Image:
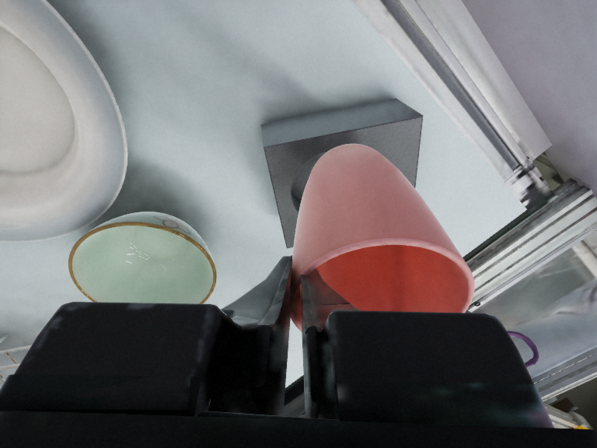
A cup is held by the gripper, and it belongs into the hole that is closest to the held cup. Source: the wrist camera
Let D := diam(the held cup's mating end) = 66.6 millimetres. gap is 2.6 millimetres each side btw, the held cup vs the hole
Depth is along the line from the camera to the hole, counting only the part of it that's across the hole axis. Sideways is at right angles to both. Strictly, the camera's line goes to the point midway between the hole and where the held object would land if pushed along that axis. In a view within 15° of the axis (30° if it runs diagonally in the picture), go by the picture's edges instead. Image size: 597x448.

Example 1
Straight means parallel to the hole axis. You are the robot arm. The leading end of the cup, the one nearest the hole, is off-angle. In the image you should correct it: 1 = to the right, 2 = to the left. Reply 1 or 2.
2
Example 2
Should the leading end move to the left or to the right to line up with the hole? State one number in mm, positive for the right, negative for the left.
-14.6
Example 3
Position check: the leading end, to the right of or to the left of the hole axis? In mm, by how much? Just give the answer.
14.6 mm right
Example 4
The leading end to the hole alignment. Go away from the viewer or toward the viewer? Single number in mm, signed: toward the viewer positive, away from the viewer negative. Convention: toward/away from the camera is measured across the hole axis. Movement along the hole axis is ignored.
-24.6
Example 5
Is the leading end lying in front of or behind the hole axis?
in front
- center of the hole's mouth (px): [332, 190]
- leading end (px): [348, 178]
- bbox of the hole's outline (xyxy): [291, 149, 373, 224]
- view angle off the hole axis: 33.4°
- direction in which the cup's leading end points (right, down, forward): [0.01, -0.64, 0.77]
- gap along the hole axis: 34.0 mm
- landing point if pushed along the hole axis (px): [337, 158]
